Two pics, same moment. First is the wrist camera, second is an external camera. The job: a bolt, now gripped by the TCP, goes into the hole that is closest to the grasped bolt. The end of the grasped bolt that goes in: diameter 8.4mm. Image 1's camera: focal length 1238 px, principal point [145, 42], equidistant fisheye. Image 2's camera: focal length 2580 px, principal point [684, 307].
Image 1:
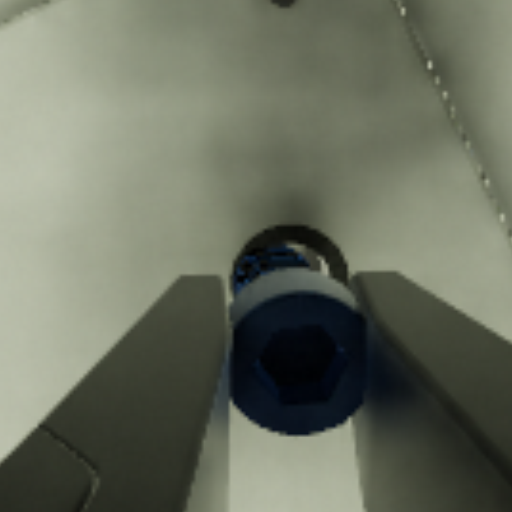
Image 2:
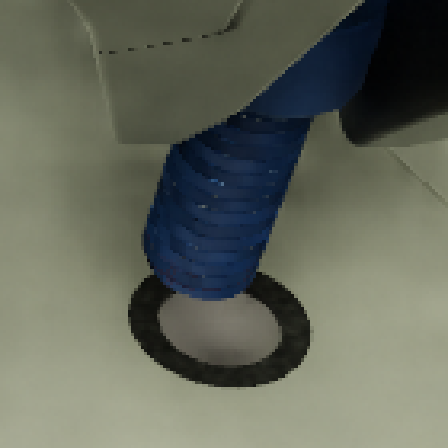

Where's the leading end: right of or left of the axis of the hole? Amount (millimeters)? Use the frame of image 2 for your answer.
2.5 mm left
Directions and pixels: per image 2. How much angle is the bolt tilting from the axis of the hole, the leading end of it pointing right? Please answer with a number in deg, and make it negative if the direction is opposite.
-4
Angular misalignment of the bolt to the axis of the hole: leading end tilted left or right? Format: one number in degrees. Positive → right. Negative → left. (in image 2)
-4
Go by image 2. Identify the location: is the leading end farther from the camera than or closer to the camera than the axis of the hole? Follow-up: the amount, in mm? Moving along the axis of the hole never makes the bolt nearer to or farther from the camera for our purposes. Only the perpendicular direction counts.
0.2 mm farther
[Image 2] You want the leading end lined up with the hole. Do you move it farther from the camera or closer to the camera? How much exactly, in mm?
0.2 mm closer
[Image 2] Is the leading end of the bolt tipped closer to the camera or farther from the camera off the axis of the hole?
Farther
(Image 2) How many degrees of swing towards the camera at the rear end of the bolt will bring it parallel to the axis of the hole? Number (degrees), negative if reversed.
-6
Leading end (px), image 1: [272, 280]
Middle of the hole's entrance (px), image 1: [290, 283]
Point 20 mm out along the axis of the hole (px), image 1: [304, 310]
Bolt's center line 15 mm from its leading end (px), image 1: [284, 319]
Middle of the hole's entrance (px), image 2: [220, 322]
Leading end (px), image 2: [199, 255]
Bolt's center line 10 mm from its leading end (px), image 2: [229, 159]
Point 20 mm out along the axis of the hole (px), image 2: [270, 107]
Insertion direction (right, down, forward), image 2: [-0.28, 0.72, 0.64]
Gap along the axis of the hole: 5.6 mm
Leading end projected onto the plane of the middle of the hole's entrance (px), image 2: [187, 313]
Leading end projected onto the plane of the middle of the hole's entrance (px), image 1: [269, 274]
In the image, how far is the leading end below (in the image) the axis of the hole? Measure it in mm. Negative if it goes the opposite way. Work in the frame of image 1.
-1.0
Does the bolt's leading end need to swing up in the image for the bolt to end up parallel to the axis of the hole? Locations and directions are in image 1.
No
